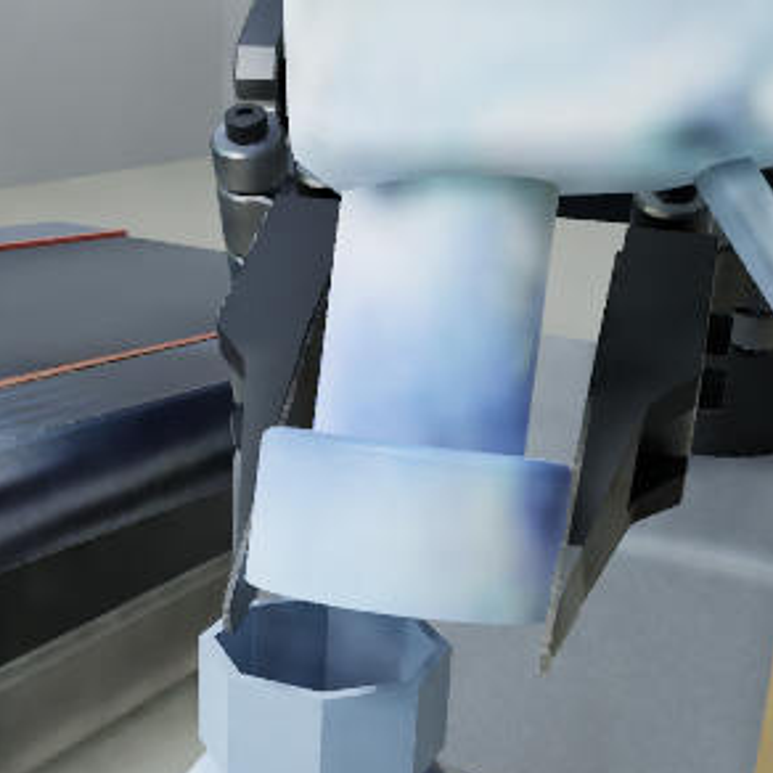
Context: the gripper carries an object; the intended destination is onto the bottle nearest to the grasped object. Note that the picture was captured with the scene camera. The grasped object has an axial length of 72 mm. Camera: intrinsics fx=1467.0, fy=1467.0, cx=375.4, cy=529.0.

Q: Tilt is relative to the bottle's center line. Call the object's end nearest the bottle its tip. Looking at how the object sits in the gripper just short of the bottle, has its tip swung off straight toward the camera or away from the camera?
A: Its tip has swung 16.9° toward the camera.
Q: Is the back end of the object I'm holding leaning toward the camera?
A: No.
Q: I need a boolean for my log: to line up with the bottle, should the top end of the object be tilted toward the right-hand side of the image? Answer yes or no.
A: no
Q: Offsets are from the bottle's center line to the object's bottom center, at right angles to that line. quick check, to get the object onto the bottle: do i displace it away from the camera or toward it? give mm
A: away from the camera, 2.5 mm
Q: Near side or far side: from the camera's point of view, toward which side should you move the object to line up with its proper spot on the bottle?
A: Far side
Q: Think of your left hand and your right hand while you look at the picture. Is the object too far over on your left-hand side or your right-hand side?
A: It's too far over on the right-hand side.
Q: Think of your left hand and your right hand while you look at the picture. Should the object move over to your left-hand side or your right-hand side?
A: It should move over to the left-hand side.
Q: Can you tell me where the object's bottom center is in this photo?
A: (399, 596)
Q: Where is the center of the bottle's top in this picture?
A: (326, 641)
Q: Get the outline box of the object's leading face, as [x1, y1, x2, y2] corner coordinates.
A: [246, 572, 552, 624]
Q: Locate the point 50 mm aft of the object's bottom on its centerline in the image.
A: (460, 112)
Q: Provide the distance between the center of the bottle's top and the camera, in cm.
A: 15.8 cm
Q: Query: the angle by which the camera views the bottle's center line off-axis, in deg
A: 64.7 deg
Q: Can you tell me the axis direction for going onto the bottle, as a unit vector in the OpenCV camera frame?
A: [-0.04, 0.93, 0.36]
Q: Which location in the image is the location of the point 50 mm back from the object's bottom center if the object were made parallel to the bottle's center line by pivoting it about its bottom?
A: (426, 99)
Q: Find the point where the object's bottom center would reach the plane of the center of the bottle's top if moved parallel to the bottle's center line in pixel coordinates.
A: (396, 654)
